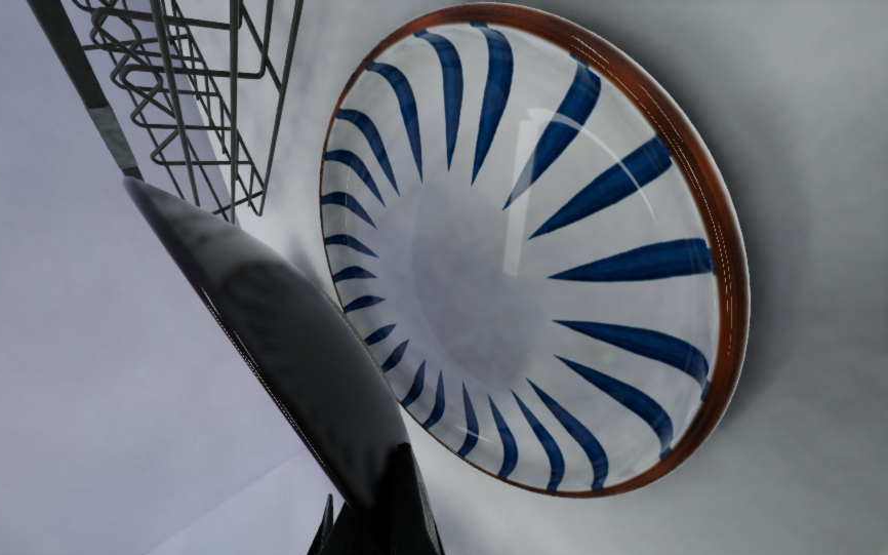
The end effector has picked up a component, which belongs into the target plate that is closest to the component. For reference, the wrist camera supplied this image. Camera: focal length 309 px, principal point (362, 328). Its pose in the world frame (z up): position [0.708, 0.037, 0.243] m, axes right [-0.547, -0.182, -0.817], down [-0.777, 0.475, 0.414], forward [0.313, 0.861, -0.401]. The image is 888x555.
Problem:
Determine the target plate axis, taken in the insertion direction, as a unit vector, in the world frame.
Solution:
[0.00, 0.00, -1.00]
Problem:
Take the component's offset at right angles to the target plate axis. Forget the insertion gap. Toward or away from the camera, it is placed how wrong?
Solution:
Too far away from the camera
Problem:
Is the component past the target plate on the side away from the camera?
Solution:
Yes
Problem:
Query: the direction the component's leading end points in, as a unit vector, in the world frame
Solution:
[0.11, -0.11, -0.99]
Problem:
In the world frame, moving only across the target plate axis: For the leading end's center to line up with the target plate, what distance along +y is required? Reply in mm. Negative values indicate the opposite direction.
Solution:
-32
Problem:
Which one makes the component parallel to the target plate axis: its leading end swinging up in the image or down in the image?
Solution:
Down
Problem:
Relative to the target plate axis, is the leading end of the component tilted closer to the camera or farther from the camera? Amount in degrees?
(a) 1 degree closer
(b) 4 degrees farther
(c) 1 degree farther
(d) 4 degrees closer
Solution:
d
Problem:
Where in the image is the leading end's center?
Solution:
(334, 349)
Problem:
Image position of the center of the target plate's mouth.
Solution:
(422, 303)
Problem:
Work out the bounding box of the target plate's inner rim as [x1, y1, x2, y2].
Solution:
[321, 24, 712, 492]
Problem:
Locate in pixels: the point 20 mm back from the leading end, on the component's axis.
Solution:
(303, 372)
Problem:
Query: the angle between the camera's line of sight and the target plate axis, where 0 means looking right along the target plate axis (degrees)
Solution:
55
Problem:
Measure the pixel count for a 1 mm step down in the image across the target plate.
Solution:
2.1
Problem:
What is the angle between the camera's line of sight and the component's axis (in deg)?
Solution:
77
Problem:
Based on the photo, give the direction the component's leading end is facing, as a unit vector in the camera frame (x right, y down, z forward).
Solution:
[0.77, -0.55, 0.33]
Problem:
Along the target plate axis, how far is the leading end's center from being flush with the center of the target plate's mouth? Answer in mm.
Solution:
40 mm
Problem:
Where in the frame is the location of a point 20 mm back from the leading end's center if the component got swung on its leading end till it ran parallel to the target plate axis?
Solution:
(300, 367)
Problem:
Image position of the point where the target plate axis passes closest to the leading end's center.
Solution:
(354, 338)
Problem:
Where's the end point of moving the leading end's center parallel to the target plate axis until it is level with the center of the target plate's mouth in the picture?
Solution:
(392, 319)
